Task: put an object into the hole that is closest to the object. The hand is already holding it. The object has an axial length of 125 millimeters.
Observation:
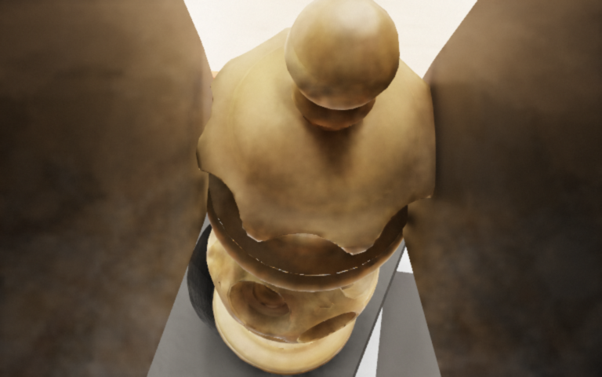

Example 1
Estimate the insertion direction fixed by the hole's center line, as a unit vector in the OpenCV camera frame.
[0.04, 0.32, 0.95]

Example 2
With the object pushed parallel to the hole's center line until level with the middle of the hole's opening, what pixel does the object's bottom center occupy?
[286, 303]

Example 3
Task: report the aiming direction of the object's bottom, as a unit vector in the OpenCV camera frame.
[-0.04, 0.33, 0.94]

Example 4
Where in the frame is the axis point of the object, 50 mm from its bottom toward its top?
[290, 253]

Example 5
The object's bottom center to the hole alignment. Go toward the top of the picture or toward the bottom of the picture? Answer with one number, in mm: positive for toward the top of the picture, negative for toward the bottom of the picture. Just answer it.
8

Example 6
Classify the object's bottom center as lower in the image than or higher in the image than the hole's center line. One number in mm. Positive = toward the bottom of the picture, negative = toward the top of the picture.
8

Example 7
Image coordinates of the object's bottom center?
[285, 300]

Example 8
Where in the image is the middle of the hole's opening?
[263, 272]

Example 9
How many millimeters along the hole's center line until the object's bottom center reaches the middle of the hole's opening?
Unclear when looking along the axis: probably 0 to 12 mm. A side view would settle it.

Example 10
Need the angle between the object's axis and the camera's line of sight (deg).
10°

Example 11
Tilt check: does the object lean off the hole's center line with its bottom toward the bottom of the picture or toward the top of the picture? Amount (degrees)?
Down, 1°

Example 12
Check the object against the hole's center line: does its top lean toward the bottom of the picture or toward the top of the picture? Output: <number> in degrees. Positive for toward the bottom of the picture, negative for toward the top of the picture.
-1

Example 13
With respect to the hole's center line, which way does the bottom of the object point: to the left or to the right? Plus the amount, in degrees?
Left, 5°

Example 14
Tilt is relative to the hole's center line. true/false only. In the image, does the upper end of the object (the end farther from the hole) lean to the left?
false
